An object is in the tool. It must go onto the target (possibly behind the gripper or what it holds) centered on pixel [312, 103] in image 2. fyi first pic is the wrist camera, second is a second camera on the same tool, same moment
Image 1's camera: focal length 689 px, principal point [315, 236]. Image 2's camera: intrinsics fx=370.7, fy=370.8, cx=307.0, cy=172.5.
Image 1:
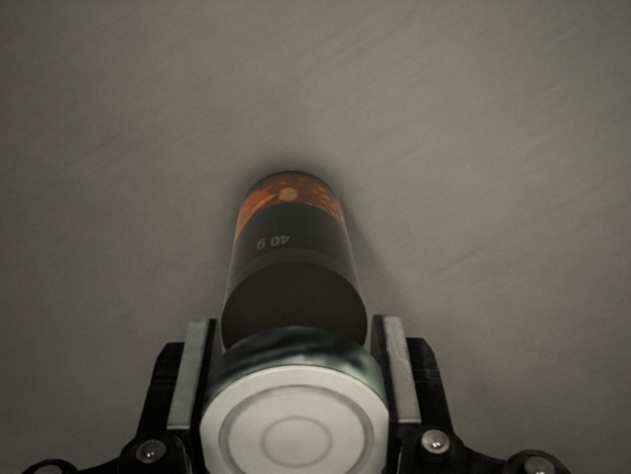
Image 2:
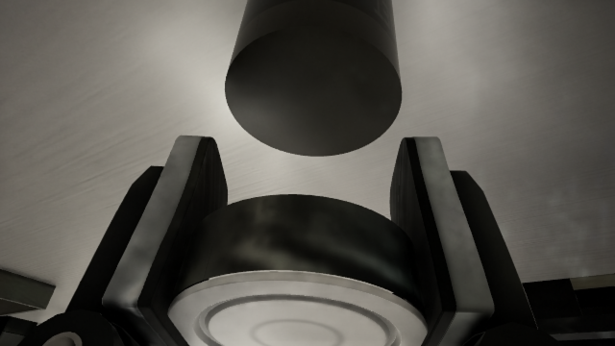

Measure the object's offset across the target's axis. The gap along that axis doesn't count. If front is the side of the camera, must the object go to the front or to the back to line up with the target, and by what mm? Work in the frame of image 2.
To the front, 3.5 mm.
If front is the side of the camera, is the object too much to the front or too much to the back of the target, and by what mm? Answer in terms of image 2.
Too much to the back, 3.5 mm.
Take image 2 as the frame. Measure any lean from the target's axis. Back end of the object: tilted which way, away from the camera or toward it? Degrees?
Toward the camera, 8°
